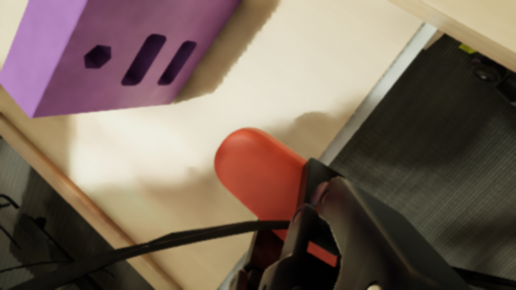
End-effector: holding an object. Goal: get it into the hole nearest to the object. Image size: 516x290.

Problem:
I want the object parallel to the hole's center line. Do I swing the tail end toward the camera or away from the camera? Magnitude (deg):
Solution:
0°
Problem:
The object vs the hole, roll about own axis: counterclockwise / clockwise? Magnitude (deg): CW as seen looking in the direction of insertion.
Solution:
1° clockwise
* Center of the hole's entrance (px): (143, 61)
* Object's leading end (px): (223, 142)
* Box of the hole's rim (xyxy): [121, 33, 166, 85]
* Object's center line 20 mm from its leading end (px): (251, 165)
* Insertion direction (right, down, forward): [-0.70, -0.70, 0.15]
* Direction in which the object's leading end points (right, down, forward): [-0.78, -0.61, 0.15]
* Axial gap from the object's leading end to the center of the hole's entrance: 69.5 mm
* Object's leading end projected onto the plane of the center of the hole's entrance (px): (144, 60)
